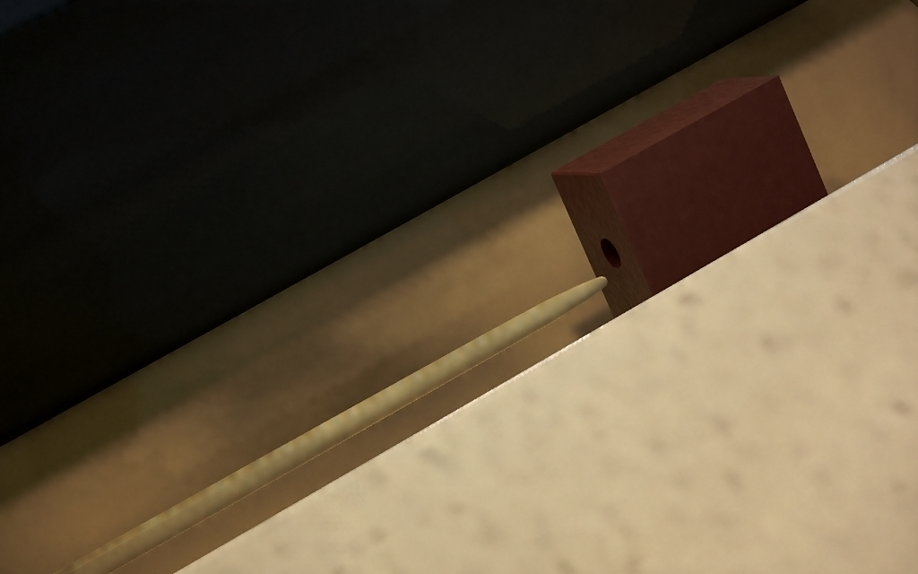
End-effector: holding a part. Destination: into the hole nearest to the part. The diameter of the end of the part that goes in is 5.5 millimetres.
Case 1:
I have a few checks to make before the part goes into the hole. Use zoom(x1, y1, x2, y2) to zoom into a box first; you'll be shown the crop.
zoom(510, 210, 680, 380)
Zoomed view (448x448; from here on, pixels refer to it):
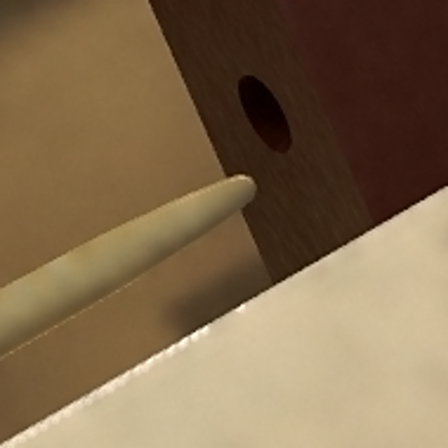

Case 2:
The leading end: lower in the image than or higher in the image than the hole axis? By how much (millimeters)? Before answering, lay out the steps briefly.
Leading end at [251, 183], hole at [264, 114]
Gap along the axis ≈ 4.5 mm
Pushed straight in, it lands at [291, 160]
Its miss has a component of 53.8 px down in the image
Scale that way ≈ 11.11 px/mm
Offset = 53.8 / 11.11 = 4.8 mm
So: lower, 4.8 mm
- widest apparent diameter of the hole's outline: 87 px
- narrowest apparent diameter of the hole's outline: 34 px
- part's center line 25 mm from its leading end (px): [24, 311]
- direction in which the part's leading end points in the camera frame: [0.83, -0.45, 0.34]
